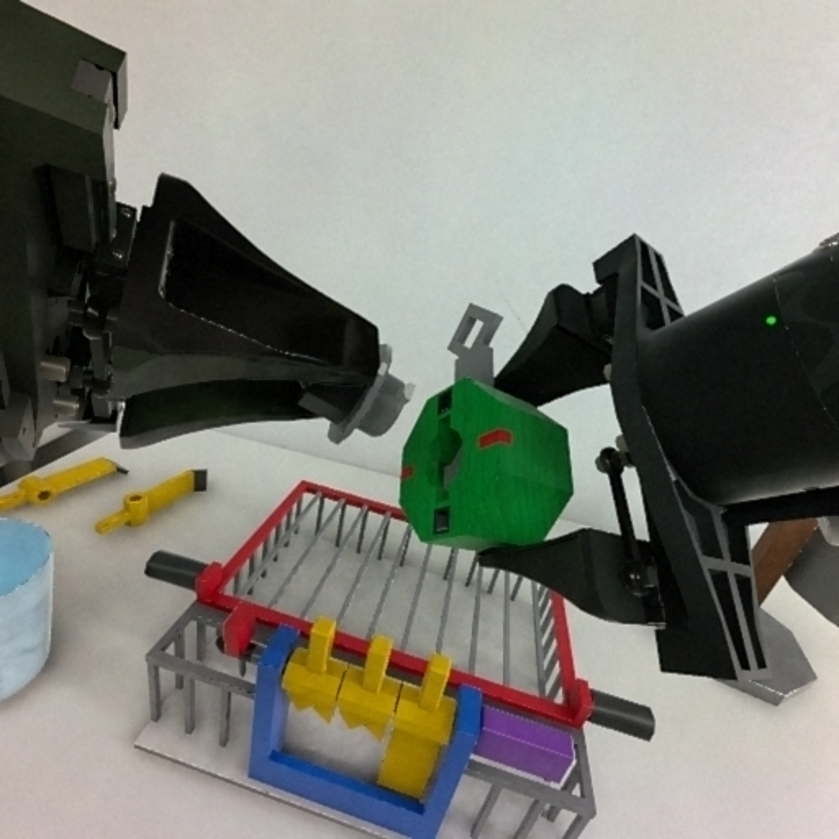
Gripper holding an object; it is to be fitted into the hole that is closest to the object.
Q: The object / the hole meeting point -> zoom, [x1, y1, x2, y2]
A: [330, 320, 540, 530]
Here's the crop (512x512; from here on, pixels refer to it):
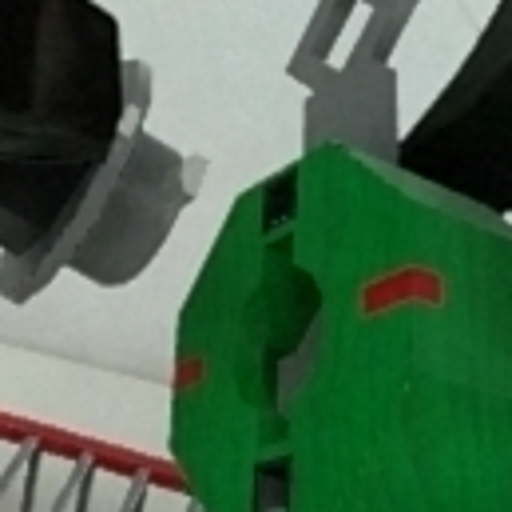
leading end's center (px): (151, 225)
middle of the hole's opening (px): (276, 336)
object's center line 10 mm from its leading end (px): (97, 193)
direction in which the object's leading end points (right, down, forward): [0.81, 0.47, 0.35]
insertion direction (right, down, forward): [0.82, 0.27, 0.51]
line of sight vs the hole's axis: 55°
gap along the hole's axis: 30.1 mm
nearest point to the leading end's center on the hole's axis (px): (125, 292)
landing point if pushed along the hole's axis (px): (302, 275)
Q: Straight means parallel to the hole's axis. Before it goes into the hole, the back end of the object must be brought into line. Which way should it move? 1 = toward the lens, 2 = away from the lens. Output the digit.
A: 1
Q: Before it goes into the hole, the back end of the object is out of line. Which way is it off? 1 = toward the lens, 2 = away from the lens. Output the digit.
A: 2
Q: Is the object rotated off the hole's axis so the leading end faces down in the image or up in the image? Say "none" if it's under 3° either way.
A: down
